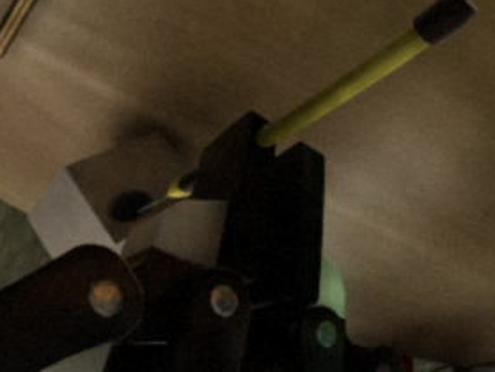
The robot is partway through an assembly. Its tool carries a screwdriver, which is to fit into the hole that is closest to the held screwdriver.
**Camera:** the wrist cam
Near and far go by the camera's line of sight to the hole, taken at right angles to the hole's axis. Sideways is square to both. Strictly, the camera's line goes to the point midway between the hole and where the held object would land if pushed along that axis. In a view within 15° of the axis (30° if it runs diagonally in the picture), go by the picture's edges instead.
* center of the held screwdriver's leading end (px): [135, 212]
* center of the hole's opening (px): [131, 206]
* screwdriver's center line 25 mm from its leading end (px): [173, 191]
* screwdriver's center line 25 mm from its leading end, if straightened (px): [176, 176]
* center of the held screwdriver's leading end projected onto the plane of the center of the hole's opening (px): [126, 220]
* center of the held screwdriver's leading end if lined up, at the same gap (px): [140, 198]
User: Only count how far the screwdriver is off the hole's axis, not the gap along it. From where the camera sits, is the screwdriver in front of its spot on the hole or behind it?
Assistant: in front
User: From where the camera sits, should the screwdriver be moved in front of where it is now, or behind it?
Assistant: behind
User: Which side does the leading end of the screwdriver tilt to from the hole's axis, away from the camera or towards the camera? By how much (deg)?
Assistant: 10° away
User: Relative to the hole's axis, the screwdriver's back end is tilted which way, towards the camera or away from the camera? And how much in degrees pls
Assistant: 10° towards
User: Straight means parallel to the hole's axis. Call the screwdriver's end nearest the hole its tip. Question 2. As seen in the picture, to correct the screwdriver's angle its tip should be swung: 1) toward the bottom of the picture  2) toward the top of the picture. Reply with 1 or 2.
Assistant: 1
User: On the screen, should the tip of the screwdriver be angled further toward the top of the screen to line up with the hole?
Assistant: No
